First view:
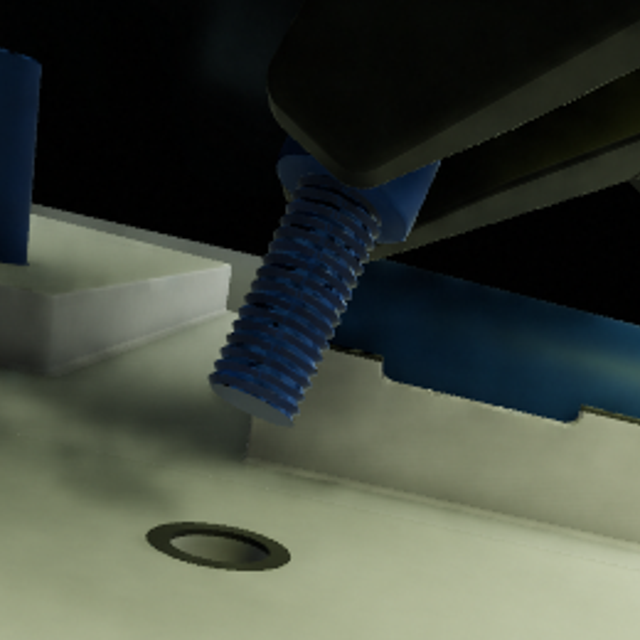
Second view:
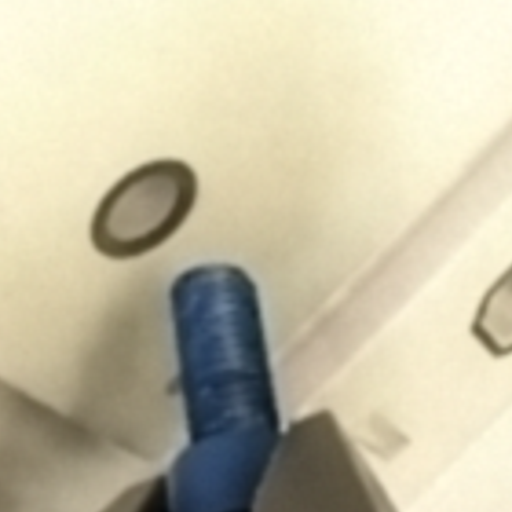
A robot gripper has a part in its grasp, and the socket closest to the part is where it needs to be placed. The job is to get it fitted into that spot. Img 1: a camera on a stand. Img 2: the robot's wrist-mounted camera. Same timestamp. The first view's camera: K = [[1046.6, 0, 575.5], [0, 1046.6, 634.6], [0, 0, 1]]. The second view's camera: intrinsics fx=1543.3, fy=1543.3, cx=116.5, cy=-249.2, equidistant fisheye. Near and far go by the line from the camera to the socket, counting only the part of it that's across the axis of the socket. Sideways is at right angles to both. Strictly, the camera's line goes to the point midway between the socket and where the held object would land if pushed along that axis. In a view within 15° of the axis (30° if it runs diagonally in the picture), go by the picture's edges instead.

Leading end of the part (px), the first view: x=250, y=404
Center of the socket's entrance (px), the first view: x=220, y=545
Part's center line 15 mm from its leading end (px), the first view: x=318, y=254
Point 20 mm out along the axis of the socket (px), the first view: x=252, y=323
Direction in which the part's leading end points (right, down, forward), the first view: [-0.37, 0.92, -0.13]
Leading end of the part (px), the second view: x=212, y=289
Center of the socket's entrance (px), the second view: x=144, y=209
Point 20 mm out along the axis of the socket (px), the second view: x=259, y=335
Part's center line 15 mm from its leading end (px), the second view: x=232, y=417
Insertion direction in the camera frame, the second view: [-0.52, -0.39, 0.76]
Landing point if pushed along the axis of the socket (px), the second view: x=139, y=209
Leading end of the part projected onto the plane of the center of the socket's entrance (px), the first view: x=229, y=546
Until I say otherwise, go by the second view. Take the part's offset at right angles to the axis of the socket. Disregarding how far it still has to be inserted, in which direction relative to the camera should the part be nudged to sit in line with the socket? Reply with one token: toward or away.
away
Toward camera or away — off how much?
1 mm toward the camera.
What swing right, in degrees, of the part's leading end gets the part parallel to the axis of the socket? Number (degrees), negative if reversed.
-25
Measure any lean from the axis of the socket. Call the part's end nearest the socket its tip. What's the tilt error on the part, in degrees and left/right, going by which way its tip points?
25° right
